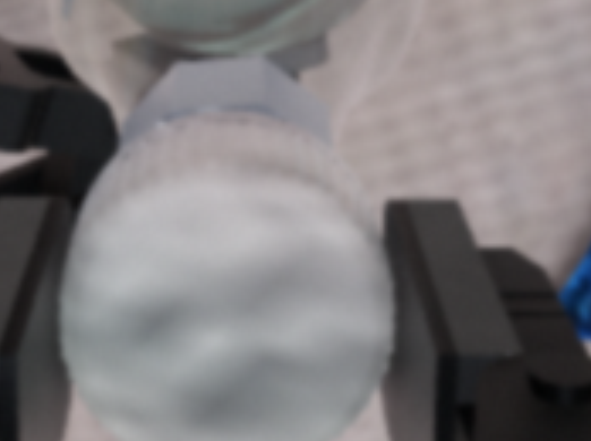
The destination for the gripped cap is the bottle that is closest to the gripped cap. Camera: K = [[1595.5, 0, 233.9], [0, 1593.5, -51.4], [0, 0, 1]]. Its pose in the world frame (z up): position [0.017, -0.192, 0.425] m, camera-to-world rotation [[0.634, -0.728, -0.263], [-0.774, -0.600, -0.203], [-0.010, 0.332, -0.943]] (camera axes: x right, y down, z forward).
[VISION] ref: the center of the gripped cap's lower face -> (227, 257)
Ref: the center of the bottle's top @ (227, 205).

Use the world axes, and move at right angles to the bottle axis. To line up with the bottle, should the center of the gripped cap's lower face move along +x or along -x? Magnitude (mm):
-x, 2 mm
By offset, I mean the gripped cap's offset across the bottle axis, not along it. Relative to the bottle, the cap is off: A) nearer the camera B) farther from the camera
A
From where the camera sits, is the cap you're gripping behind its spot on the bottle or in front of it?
In front
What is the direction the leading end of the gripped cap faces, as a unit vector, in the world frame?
[-0.12, -0.08, -0.99]
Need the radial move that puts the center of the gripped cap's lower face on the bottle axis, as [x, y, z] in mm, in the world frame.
[-1.9, -1.2, 0.0]
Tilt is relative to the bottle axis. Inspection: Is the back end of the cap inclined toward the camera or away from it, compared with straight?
The back end is inclined 8° toward the camera.
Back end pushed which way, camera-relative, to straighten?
Away from the camera.
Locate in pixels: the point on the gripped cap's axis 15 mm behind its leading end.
(226, 319)
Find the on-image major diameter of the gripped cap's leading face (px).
307 px
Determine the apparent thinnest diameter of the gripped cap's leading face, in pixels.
287 px
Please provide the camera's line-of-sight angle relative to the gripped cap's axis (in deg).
22°
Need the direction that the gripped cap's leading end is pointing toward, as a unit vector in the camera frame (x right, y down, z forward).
[0.00, -0.19, 0.98]
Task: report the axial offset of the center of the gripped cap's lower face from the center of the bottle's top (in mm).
15 mm
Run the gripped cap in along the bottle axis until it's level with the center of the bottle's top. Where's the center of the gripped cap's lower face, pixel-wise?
(229, 187)
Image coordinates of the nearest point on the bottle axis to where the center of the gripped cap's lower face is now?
(225, 276)
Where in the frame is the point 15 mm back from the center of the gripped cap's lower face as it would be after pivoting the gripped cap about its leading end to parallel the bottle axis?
(225, 340)
